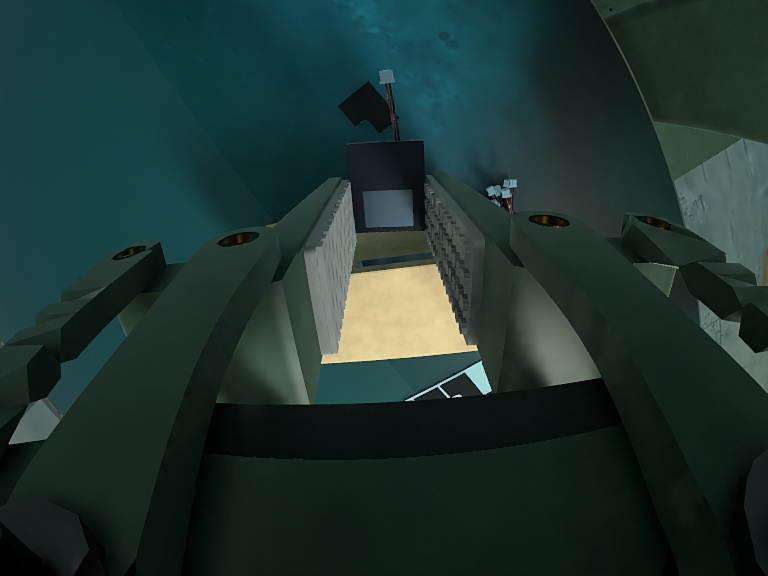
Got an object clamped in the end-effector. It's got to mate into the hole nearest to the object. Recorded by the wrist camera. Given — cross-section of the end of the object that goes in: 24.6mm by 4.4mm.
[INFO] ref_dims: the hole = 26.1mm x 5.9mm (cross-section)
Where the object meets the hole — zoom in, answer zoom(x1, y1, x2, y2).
zoom(220, 0, 570, 350)
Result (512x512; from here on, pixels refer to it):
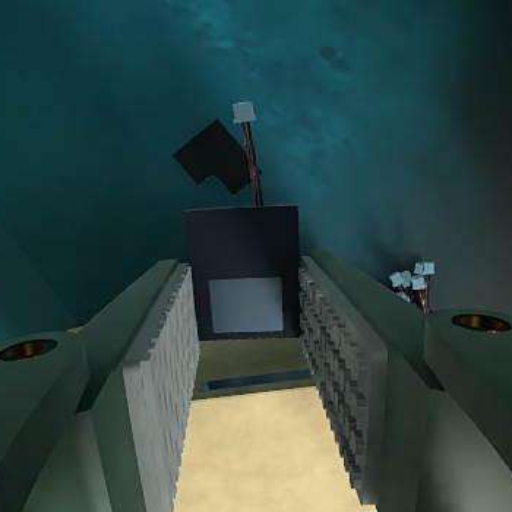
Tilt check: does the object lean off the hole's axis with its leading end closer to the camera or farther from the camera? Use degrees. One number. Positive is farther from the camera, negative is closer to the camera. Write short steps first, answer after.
If it were straight, the object would be seen about 73° from end-on
It's seen about 69° from end-on
Its back end leans 73 - 69 = 4° closer to the camera, so its leading end points farther from the camera
So: 4
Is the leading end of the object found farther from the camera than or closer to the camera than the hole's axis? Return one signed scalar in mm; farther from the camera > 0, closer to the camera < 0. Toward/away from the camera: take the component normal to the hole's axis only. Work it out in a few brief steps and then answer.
Leading end at (249, 335), hole at (256, 379)
Gap along the axis ≈ 12.5 mm
Pushed straight in, it lands at (257, 384)
Its miss has a component of 4.4 px closer to the camera
Scale that way ≈ 1.53 px/mm
Offset = 4.4 / 1.53 = 2.9 mm
So: -2.9
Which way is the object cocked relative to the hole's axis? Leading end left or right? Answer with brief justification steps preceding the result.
Leading end at (249, 335)
50 mm back along its center line: (234, 118)
If it were straight, that would be at (211, 122)
The difference has a component of 23.2 px right
At about 4.71 px/mm, that's 23.2 / 4.71 = 4.9 mm
Its back end leans asin(4.9 / 50) = 6° that way, so its leading end points left
So: Left
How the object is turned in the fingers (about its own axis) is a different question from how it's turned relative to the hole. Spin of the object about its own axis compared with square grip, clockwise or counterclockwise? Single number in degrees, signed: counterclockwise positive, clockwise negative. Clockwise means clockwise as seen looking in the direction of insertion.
-5
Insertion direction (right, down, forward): [0.16, 0.88, 0.44]
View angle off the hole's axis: 68°
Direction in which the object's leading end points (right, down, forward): [0.06, 0.87, 0.50]
